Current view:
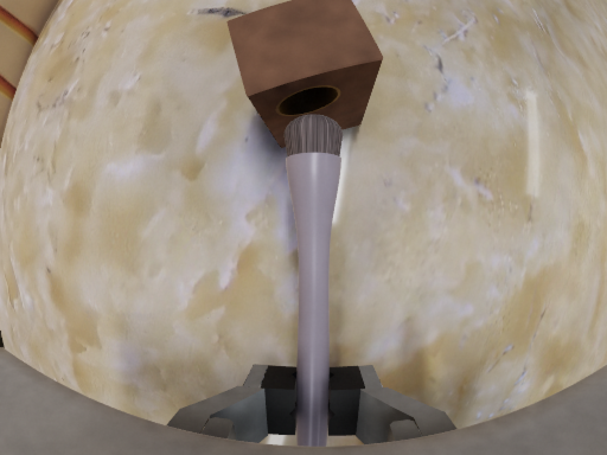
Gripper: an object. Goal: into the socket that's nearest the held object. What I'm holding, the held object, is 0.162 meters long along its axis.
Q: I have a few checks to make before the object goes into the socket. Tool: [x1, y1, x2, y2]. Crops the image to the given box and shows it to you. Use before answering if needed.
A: [200, 40, 480, 320]
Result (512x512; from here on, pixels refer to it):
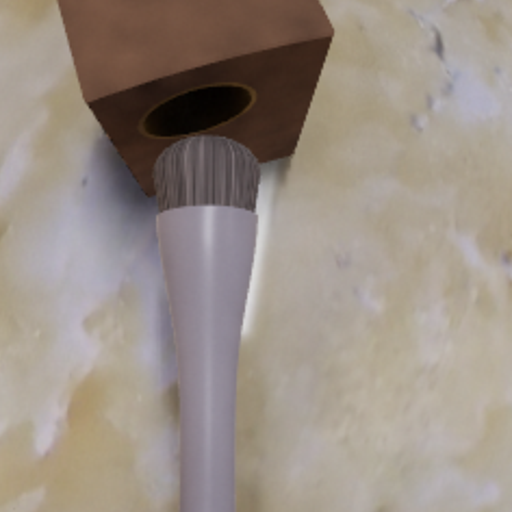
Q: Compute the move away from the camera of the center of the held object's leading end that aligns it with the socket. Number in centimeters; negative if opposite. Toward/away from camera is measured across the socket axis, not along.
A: 0.21
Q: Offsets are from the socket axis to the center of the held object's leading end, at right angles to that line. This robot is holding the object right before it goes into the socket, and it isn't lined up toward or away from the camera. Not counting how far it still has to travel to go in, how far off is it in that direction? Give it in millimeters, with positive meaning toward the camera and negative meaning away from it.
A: +2.1 mm
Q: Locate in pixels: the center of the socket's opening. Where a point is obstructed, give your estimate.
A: (197, 112)
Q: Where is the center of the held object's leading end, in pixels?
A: (206, 139)
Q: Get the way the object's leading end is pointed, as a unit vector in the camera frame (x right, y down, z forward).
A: [0.00, -1.00, 0.00]
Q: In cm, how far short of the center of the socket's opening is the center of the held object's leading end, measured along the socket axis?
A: 0.62 cm
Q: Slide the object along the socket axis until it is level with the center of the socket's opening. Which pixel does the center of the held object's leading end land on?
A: (195, 107)
